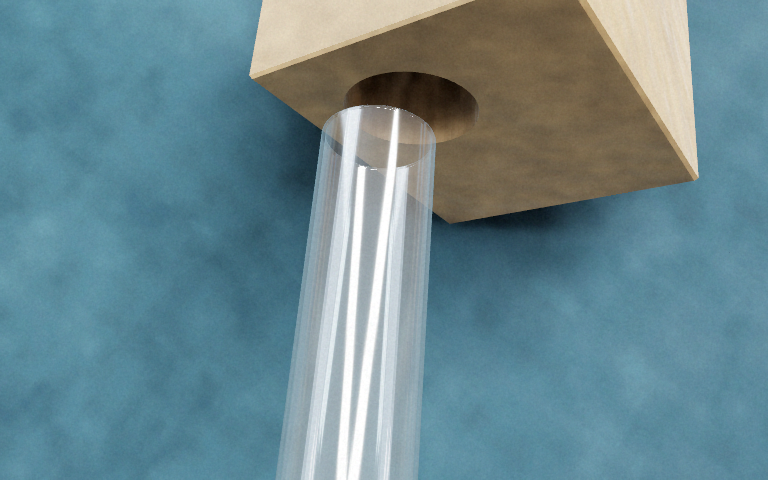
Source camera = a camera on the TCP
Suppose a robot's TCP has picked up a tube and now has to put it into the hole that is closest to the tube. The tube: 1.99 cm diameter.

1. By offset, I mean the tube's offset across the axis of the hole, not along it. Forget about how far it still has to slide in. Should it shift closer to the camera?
Yes
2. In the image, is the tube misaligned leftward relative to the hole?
Yes
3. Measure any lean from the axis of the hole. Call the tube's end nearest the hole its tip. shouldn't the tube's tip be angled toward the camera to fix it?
yes
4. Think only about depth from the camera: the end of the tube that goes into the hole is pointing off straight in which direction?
Away from the camera
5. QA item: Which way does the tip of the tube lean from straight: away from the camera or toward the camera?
The tip leans 5° away from the camera.
